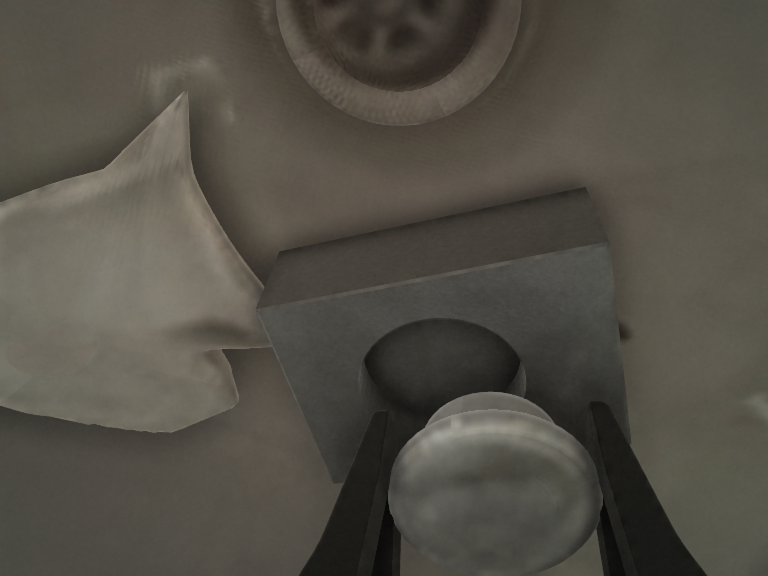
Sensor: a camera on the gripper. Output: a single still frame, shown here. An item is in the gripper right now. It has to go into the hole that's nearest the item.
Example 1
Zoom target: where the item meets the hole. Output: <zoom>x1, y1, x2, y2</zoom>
<zoom>290, 176, 690, 576</zoom>
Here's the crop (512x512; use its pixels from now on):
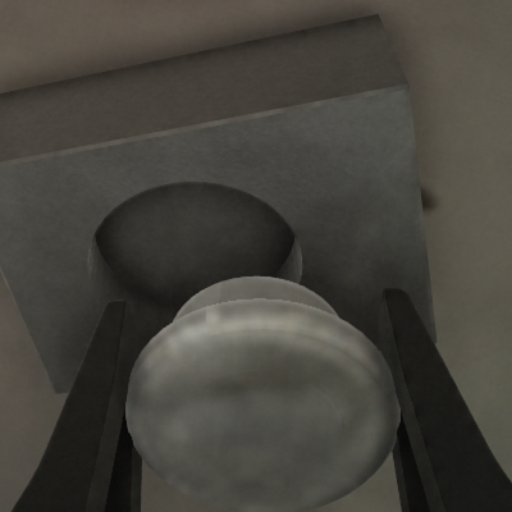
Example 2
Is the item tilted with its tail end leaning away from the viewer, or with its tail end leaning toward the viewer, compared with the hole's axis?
Toward
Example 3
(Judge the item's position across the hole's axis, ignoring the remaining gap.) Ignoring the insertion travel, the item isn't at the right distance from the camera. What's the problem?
It's too far from the camera.
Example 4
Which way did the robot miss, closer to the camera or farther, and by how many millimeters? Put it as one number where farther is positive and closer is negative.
+9.3 mm
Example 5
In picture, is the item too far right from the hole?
Yes
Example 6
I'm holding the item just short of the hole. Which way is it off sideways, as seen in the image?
Right.
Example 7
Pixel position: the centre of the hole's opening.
(193, 269)
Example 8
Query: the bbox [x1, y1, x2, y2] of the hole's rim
[87, 182, 302, 345]
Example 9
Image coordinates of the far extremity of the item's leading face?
(257, 412)
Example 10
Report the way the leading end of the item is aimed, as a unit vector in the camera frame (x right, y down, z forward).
[0.10, -0.48, 0.87]
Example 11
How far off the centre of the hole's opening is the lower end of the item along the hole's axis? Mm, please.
9.7 mm
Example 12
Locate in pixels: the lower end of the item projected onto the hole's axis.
(193, 307)
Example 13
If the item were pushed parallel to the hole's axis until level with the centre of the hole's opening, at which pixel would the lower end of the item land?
(253, 307)
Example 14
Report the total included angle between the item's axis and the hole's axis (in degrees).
4
